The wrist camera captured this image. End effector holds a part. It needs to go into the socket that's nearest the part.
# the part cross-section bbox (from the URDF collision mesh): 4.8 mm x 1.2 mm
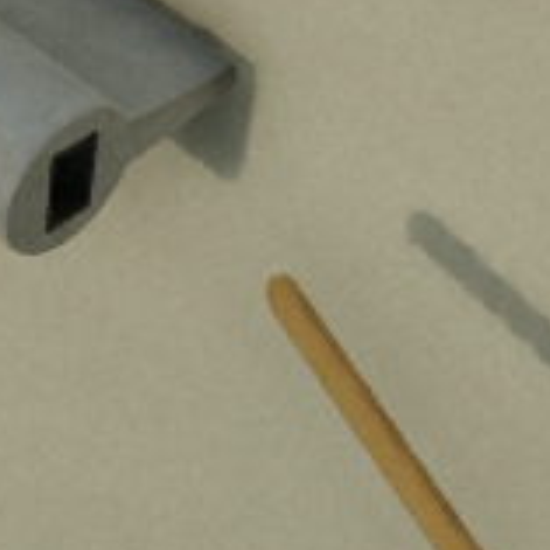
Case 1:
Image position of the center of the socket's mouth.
[71, 183]

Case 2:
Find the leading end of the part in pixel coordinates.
[271, 280]

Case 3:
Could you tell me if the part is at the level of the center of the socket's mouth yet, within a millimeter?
no

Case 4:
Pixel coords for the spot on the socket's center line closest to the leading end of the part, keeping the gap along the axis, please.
[248, 313]

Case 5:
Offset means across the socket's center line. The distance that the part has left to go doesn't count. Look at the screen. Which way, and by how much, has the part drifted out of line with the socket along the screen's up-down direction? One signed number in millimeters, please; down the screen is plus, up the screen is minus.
-3.8 mm

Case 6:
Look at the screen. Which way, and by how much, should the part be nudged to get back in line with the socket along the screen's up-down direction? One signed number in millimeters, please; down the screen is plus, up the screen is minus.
+3.8 mm

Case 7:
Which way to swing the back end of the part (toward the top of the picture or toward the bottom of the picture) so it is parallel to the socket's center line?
up

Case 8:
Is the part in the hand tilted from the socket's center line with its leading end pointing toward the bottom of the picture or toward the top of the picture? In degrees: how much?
up, 18°

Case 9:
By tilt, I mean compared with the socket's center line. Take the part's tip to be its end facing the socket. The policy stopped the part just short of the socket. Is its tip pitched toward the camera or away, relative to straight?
Its tip is pitched away from the camera.

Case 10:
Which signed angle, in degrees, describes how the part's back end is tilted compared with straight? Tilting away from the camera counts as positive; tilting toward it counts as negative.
-6°

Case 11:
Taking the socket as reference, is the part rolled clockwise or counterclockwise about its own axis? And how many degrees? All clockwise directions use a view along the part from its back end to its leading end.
Unclear from this view: somewhere between 17° clockwise and 15° counterclockwise. A closer look or another angle would help.
